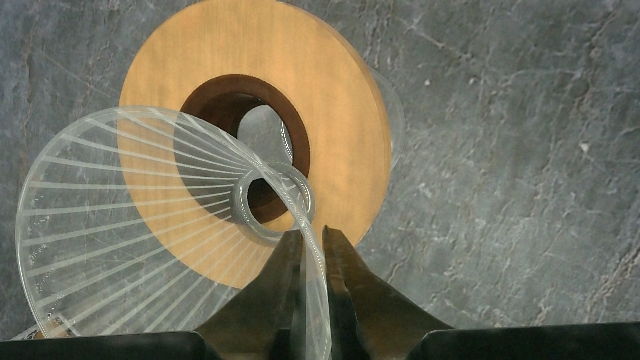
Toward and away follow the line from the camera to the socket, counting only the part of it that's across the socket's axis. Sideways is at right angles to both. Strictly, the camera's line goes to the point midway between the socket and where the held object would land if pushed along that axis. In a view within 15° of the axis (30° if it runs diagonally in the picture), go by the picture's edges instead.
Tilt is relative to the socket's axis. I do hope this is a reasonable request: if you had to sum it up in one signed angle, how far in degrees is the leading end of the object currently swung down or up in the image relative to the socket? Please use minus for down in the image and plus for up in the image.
+2.4°
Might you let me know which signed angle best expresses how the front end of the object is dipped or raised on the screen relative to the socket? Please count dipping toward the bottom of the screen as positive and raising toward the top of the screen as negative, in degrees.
-2.4°
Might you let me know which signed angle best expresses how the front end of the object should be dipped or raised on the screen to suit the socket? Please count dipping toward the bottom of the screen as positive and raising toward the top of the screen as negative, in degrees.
+2.4°
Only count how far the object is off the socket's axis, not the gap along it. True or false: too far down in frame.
True
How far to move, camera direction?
6.7 mm away from the camera.
